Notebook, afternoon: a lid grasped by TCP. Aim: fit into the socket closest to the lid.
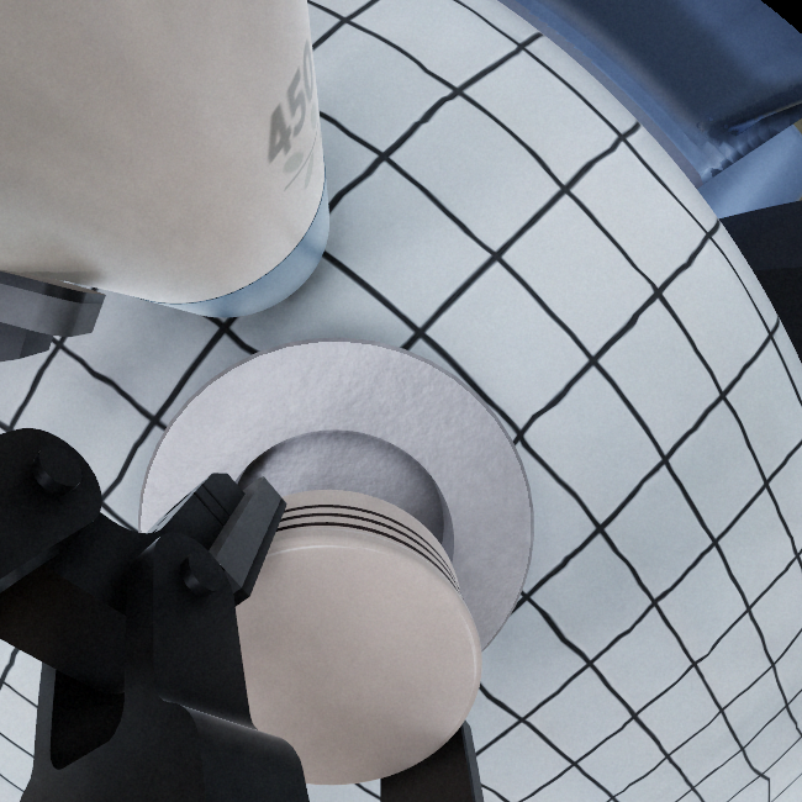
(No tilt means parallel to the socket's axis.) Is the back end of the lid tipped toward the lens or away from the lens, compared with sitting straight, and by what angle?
Away from the lens, 3.6°

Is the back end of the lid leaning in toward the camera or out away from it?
away

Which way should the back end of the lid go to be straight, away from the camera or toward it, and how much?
Toward the camera, 3.6 degrees.

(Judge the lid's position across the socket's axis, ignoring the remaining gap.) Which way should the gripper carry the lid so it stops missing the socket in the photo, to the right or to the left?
It should carry it to the right.

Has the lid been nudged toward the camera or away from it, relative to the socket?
Away from it

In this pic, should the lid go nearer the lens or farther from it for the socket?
Nearer
